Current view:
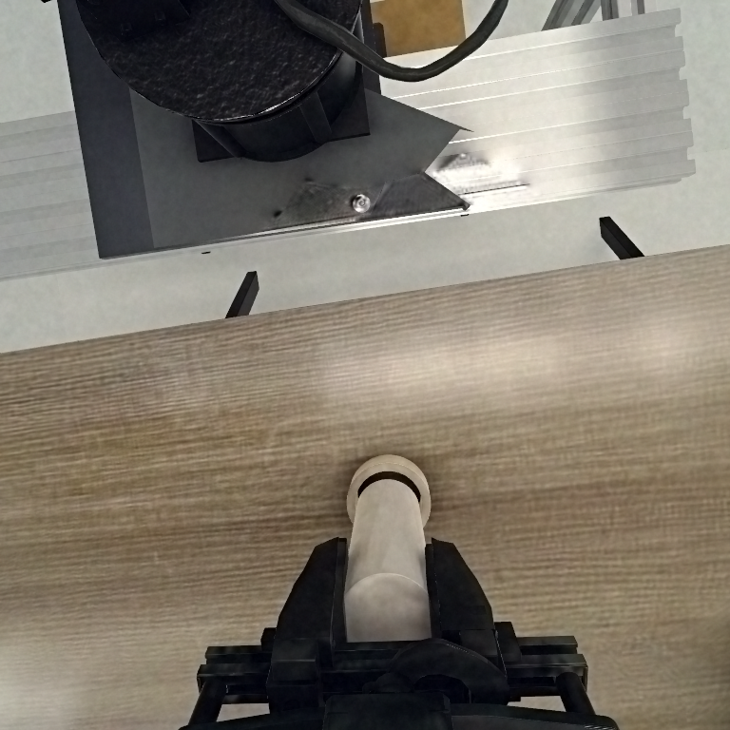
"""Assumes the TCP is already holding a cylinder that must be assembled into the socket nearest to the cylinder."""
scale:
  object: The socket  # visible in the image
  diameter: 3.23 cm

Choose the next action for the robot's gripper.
It's lined up and straight, so push it straight in.

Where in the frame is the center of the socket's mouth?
(388, 504)

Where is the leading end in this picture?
(388, 509)

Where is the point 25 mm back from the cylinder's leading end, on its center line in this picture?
(387, 530)

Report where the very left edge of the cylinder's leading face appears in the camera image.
(356, 507)

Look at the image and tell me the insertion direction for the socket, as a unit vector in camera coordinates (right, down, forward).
[0.06, -0.08, 0.99]

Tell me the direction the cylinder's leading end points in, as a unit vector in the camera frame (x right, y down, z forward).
[0.05, -0.08, 1.00]

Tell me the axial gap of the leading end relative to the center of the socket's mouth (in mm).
8

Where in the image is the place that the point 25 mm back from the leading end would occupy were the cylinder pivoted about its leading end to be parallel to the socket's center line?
(386, 530)

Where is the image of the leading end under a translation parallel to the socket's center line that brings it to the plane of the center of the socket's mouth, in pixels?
(388, 503)
